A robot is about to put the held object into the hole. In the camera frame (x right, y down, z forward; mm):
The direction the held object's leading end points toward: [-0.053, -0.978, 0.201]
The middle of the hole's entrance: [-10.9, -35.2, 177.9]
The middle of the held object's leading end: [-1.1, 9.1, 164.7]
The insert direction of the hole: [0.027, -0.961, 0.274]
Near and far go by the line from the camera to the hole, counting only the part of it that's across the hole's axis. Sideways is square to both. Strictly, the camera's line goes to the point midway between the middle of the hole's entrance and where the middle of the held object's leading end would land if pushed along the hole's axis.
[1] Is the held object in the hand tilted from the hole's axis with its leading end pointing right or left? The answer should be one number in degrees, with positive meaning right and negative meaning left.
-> -4.8

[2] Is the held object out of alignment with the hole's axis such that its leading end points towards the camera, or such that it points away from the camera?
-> towards

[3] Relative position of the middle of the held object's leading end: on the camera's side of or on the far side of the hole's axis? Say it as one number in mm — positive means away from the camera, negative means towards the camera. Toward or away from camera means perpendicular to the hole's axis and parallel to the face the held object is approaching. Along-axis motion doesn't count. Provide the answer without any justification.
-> -1

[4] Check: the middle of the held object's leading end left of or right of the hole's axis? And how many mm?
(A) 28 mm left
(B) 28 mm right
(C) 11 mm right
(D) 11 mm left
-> C
